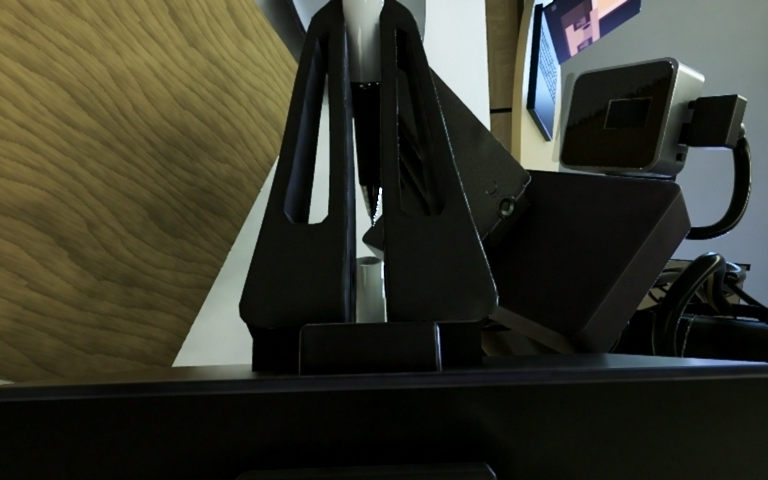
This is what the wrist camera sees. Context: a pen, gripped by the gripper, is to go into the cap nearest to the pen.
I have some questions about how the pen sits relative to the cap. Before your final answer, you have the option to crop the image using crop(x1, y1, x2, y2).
crop(280, 120, 490, 330)
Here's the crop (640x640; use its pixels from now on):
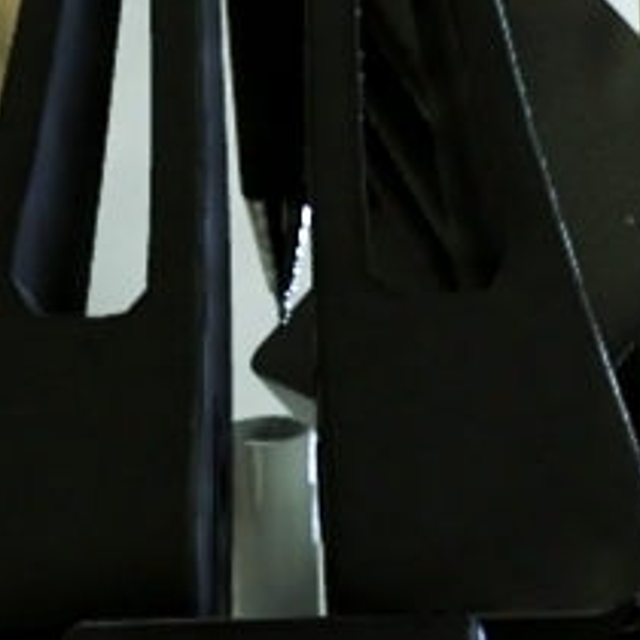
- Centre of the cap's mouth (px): [268, 429]
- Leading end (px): [282, 328]
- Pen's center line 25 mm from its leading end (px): [271, 45]
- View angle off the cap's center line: 72 degrees
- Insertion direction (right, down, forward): [0.04, 0.96, 0.27]
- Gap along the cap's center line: 12 mm
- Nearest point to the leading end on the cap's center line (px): [262, 308]
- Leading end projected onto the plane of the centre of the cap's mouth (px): [288, 456]
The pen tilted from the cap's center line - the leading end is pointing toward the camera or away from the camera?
Away
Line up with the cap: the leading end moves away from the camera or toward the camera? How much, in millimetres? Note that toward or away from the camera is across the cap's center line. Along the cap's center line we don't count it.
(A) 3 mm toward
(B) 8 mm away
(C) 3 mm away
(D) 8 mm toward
B
